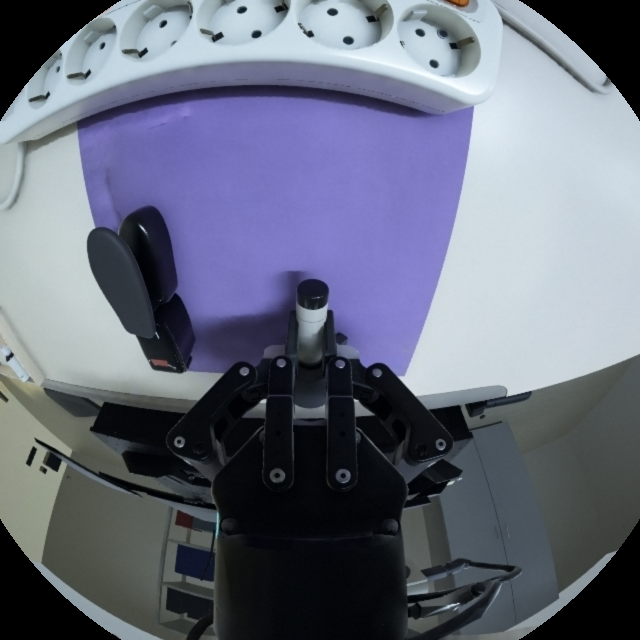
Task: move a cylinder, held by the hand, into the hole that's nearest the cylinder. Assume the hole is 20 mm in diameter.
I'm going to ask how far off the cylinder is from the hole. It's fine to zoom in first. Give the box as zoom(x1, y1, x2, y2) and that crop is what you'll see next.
zoom(250, 260, 400, 410)
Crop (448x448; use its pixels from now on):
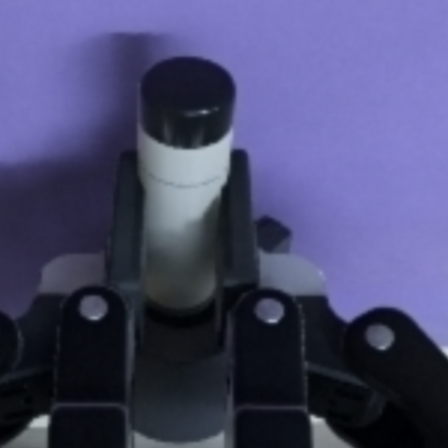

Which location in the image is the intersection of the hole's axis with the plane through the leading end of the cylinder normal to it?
(181, 293)

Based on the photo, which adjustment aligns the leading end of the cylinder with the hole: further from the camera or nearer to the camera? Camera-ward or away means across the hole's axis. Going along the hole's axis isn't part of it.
nearer

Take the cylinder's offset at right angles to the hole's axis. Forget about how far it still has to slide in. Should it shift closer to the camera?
Yes

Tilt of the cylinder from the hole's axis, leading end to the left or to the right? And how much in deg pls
left, 1°

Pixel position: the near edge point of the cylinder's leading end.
(177, 317)

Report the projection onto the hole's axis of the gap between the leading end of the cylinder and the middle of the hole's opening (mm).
0.9 mm

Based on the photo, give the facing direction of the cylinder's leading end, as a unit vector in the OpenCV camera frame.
[-0.06, 0.72, 0.69]

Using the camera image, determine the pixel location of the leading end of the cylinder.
(178, 286)

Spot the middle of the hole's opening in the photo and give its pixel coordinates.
(181, 296)

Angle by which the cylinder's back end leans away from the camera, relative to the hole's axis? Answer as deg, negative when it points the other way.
-5

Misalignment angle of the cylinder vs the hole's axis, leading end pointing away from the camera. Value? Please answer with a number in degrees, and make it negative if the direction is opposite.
5

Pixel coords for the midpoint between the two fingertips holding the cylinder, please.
(182, 182)

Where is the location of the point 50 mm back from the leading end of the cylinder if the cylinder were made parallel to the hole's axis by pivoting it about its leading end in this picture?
(183, 109)

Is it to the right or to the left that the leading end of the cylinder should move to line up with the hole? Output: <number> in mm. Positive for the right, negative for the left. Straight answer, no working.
0.7
